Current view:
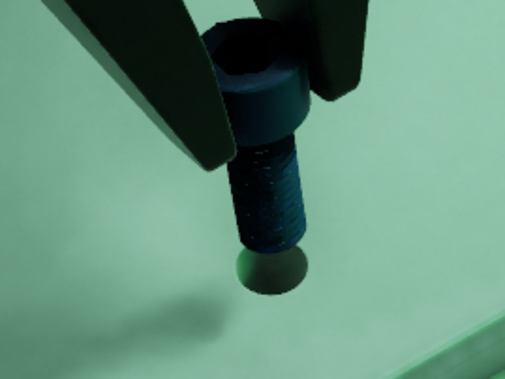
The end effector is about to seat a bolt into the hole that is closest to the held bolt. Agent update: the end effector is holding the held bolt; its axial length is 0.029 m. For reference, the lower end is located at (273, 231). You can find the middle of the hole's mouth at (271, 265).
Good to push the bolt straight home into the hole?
Not yet. Swing the bolt's top 4 degrees right and 6 degrees towards the camera, pivoting on its lower end. Shift the bolt 0.0042 m away from the camera. Then slide it straight in.
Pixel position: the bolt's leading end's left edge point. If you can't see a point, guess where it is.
(238, 235)
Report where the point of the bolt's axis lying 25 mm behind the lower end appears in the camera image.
(248, 75)
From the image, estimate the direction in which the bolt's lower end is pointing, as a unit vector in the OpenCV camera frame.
[0.06, 0.65, 0.76]
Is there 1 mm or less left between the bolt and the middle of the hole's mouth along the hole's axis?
no
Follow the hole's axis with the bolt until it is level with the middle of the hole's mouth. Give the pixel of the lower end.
(276, 292)
